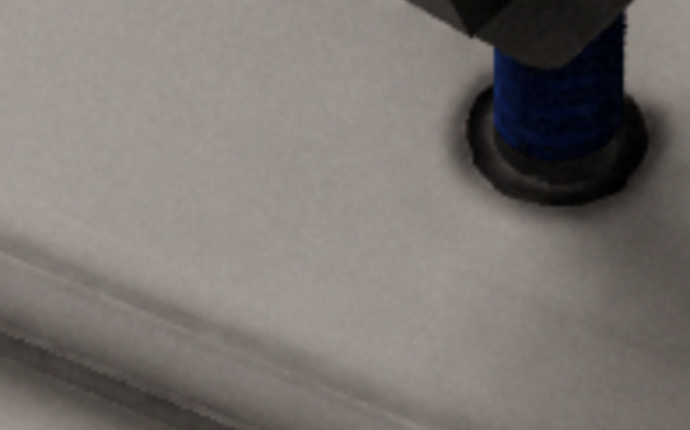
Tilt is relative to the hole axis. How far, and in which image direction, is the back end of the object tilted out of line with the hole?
6.2° to the left
